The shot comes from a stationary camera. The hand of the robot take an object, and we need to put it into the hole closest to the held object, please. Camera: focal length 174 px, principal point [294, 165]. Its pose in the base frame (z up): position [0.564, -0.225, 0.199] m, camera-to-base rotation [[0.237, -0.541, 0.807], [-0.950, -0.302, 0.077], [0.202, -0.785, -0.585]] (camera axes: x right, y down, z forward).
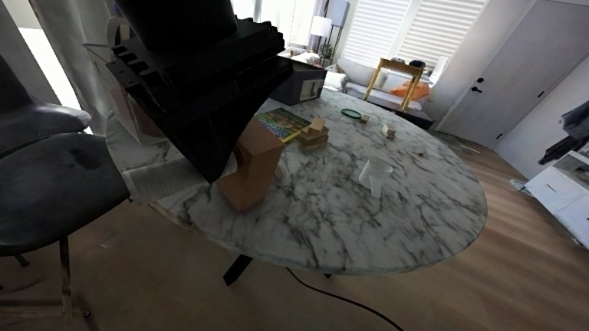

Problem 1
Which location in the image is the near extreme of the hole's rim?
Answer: [241, 153]

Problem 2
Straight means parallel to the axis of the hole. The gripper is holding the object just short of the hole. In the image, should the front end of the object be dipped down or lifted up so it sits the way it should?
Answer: up

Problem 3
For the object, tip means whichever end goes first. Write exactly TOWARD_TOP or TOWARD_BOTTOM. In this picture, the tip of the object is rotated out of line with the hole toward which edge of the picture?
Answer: TOWARD_BOTTOM

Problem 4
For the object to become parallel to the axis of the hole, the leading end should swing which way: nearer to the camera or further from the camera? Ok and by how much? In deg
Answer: 0°

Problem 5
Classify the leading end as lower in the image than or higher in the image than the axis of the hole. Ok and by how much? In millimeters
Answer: 2.3 mm lower

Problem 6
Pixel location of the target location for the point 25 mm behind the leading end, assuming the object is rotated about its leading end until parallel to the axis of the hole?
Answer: [206, 167]

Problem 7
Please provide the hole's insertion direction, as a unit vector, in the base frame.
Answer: [0.88, -0.47, 0.00]

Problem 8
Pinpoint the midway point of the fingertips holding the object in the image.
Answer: [207, 170]

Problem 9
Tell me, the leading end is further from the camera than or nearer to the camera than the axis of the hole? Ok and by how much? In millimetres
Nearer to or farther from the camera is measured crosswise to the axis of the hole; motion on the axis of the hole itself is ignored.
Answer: Hard to tell from this view: somewhere between 0.0 mm and 10.0 mm further. A closer look or another angle would help.

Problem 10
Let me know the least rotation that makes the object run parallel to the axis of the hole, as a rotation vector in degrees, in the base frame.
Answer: [-1, -1, 1]

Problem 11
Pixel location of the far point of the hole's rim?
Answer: [229, 157]

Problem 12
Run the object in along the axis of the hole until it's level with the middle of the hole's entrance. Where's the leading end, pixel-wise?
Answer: [235, 158]

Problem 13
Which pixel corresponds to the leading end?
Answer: [230, 159]

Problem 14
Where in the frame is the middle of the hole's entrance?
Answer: [235, 155]
